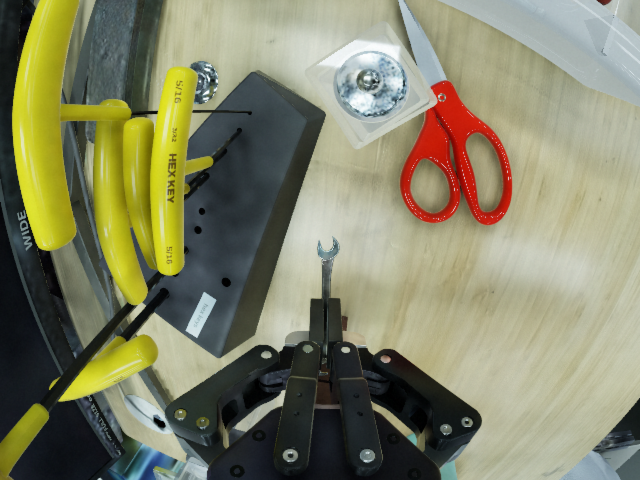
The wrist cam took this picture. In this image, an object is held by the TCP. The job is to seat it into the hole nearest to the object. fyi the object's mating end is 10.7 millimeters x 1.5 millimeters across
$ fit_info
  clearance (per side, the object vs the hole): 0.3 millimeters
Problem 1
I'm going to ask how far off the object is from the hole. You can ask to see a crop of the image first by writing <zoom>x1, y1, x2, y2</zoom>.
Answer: <zoom>280, 310, 380, 410</zoom>
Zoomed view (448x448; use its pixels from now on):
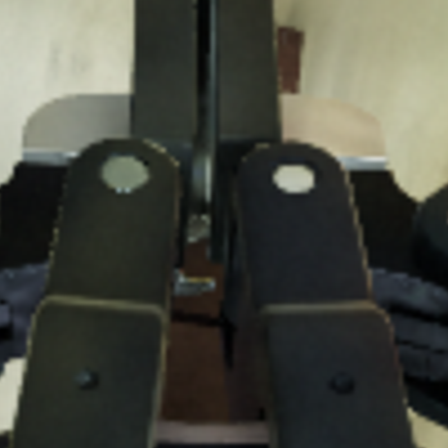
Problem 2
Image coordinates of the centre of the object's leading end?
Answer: [185, 294]
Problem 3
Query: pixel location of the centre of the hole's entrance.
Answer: [204, 320]
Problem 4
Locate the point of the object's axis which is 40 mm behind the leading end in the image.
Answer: [200, 43]
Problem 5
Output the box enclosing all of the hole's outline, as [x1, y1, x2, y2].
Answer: [163, 308, 246, 332]
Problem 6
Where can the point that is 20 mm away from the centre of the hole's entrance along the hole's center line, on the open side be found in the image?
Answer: [212, 223]
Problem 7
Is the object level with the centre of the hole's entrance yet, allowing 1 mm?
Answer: yes
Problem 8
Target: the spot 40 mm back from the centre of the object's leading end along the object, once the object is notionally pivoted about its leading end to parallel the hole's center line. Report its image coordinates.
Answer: [198, 83]
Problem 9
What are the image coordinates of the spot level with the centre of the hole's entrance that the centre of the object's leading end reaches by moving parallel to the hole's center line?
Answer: [185, 298]
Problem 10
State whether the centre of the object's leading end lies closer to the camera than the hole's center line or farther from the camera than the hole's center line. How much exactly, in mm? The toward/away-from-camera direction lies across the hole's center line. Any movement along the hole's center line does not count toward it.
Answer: farther, 4.0 mm
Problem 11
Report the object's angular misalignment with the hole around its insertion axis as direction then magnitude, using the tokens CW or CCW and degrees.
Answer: CCW 11.9
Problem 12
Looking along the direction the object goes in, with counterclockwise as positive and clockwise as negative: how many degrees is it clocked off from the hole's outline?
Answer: 11.9°
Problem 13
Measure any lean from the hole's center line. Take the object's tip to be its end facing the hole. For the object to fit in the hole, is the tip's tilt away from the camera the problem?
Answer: No
